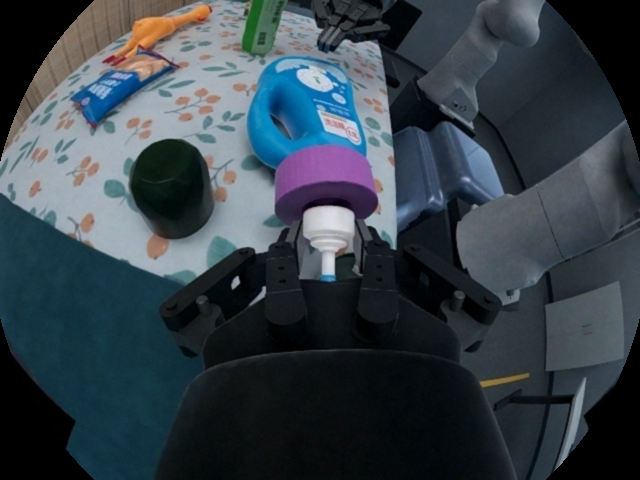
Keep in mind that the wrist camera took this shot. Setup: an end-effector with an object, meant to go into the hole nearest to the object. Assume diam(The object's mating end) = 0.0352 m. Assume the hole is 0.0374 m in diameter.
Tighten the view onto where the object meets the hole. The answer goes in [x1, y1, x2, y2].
[260, 150, 390, 280]
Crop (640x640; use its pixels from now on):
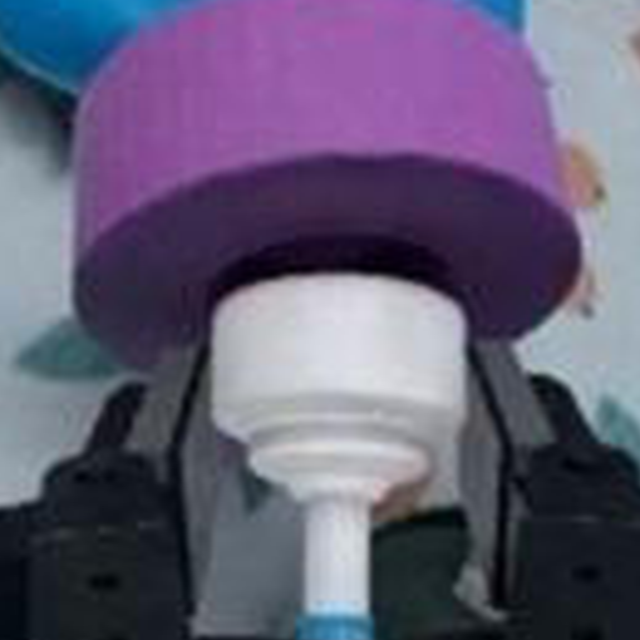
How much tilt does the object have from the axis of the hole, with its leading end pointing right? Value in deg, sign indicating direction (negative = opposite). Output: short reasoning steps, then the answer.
Leading end at (339,319)
30 mm back along its center line: (337,531)
If it were straight, that would be at (360,524)
The difference has a component of 23.2 px left
At about 7.54 px/mm, that's 23.2 / 7.54 = 3.1 mm
Its back end leans asin(3.1 / 30) = 6° that way, so its leading end points right
Answer: 6
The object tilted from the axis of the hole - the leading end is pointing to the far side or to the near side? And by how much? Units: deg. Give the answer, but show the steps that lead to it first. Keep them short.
If it were straight, the object would be seen about 64° from end-on
It's seen about 70° from end-on
Its back end leans 70 - 64 = 6° to the far side, so its leading end points to the near side
Answer: Near side, 6°
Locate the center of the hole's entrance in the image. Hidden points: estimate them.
(329,300)
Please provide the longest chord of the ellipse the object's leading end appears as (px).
250 px
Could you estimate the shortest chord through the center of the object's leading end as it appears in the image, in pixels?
85 px
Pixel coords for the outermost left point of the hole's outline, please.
(201,314)
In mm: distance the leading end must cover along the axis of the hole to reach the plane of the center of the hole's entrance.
4.3 mm
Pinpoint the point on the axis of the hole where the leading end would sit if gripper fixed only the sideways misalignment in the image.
(332,327)
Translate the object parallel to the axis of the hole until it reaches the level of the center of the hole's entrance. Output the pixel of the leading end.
(336,292)
